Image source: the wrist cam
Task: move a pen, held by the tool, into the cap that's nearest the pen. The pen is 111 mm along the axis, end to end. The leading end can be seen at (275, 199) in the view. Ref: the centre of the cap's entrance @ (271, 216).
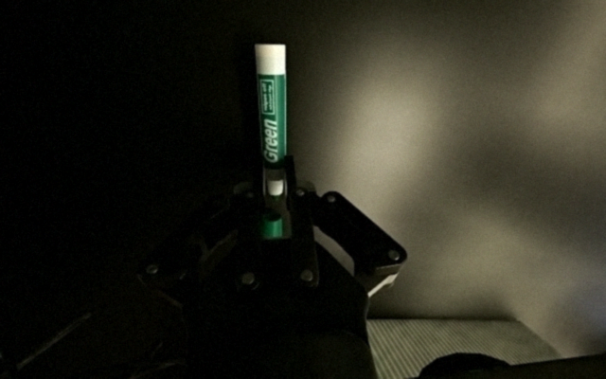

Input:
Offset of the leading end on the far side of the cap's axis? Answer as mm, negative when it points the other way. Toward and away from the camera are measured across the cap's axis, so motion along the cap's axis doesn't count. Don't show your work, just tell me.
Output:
-3

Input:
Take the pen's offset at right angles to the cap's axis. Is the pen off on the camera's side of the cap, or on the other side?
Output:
the camera's side

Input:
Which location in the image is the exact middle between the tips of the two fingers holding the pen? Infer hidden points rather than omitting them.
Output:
(274, 165)

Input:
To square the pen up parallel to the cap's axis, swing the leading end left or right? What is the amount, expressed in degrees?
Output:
left, 1.2°

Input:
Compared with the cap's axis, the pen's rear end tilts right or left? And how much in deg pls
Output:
left, 1.2°

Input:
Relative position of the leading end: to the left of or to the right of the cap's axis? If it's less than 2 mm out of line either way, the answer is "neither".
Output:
right

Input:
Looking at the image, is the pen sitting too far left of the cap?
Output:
No

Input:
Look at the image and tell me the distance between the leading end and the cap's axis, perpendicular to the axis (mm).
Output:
5 mm
